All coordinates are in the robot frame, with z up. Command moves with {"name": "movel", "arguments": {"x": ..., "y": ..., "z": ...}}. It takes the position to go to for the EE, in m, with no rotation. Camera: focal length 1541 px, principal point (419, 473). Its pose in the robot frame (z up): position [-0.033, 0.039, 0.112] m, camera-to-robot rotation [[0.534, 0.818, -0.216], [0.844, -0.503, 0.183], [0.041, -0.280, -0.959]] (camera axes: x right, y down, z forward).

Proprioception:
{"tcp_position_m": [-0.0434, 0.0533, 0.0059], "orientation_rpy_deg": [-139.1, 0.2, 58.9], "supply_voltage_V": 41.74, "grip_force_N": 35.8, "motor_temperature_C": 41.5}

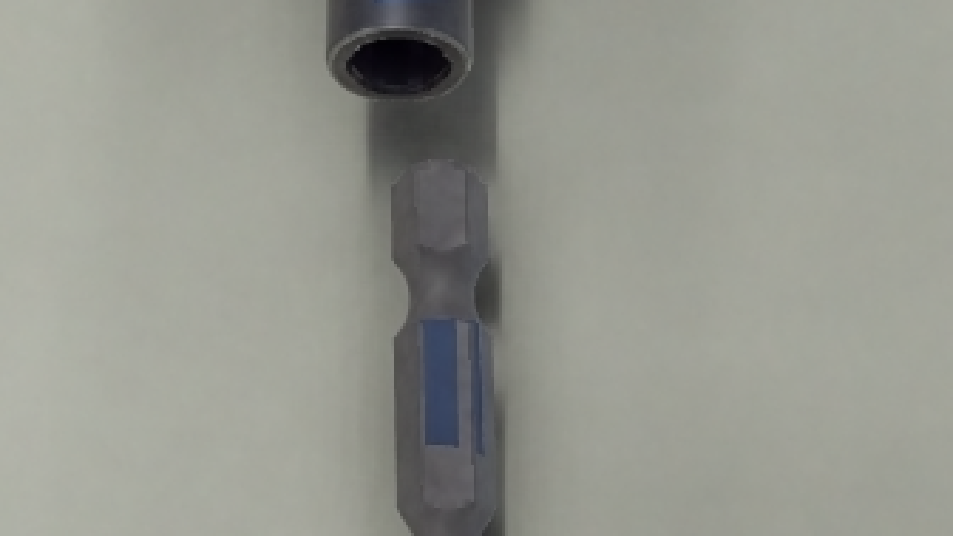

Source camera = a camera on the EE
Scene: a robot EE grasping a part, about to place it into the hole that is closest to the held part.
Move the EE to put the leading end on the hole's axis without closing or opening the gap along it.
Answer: {"name": "movel", "arguments": {"x": -0.0451, "y": 0.0507, "z": 0.0127}}
